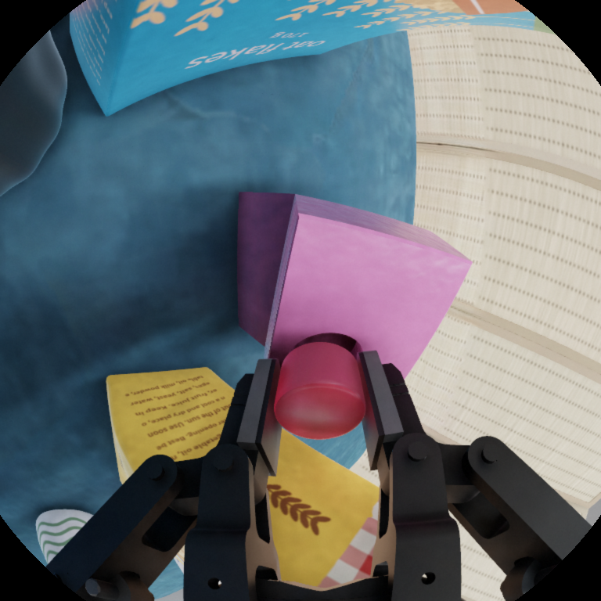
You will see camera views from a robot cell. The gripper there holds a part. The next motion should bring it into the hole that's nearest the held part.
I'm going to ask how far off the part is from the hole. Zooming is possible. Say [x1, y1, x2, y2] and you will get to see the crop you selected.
[240, 260, 410, 430]
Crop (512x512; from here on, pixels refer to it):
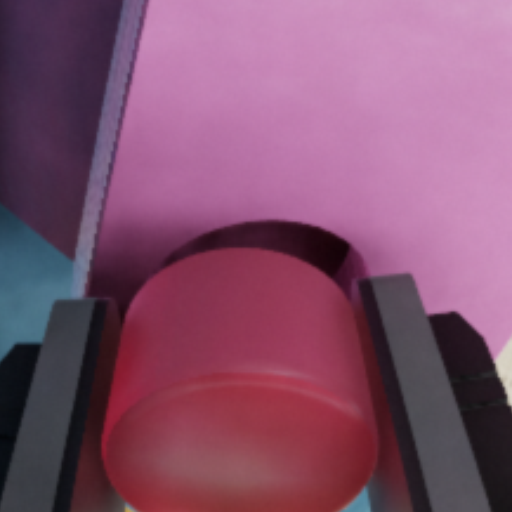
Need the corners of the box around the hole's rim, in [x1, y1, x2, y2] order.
[139, 220, 373, 382]
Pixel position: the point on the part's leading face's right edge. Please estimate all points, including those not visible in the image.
(357, 331)
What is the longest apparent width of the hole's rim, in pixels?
237
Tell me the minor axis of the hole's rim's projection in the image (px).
159
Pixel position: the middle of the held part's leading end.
(239, 344)
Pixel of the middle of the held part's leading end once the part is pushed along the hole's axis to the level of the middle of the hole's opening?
(235, 312)
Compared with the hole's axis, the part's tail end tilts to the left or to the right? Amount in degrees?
4° left
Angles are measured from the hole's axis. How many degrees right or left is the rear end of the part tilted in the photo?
4° left.
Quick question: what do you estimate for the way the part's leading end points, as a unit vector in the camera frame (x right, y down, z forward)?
[0.06, -0.41, 0.91]
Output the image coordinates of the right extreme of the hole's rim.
(373, 290)
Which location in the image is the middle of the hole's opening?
(257, 310)
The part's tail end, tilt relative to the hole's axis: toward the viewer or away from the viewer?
Toward
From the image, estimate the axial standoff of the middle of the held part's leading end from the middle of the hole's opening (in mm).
6
